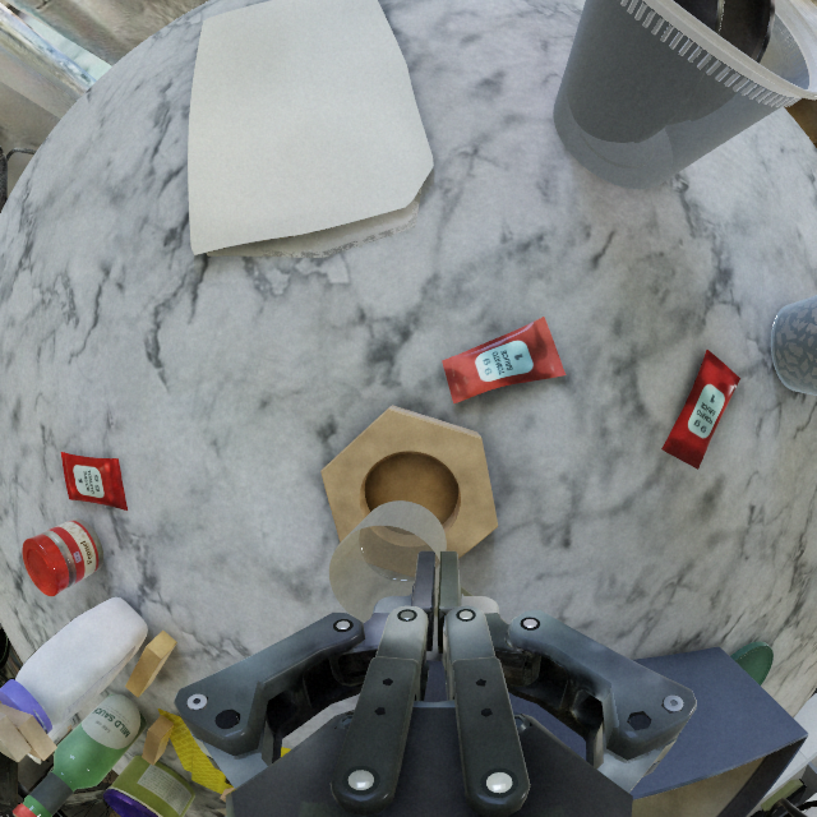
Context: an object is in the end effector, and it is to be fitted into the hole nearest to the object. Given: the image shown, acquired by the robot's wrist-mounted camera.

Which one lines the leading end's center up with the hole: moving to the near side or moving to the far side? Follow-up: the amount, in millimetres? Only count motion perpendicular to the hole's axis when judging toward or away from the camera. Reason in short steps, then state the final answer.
Leading end at (402, 541), hole at (409, 500)
Gap along the axis ≈ 2.8 mm
Pushed straight in, it lands at (402, 539)
Its miss has a component of 39.3 px to the far side
Scale that way ≈ 1.86 px/mm
Offset = 39.3 / 1.86 = 21.1 mm
Answer: near side, 21.1 mm
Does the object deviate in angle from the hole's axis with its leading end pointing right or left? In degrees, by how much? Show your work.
Leading end at (402, 541)
30 mm back along its center line: (392, 563)
If it were straight, that would be at (397, 568)
The difference has a component of 5.9 px left
At about 2.33 px/mm, that's 5.9 / 2.33 = 2.5 mm
Its back end leans asin(2.5 / 30) = 5° that way, so its leading end points right
Answer: right, 5 degrees
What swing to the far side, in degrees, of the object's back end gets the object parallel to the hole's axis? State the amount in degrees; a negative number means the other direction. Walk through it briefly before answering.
Leading end at (402, 541)
30 mm back along its center line: (392, 563)
If it were straight, that would be at (397, 568)
The difference has a component of 3.5 px to the near side
At about 2.02 px/mm, that's 3.5 / 2.02 = 1.7 mm
Its back end leans asin(1.7 / 30) = 3° that way, so its leading end points to the far side
Answer: 3
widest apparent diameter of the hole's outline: 101 px
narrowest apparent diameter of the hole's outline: 95 px
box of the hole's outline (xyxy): [359, 451, 460, 546]
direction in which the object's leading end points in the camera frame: [0.13, 0.00, 0.99]
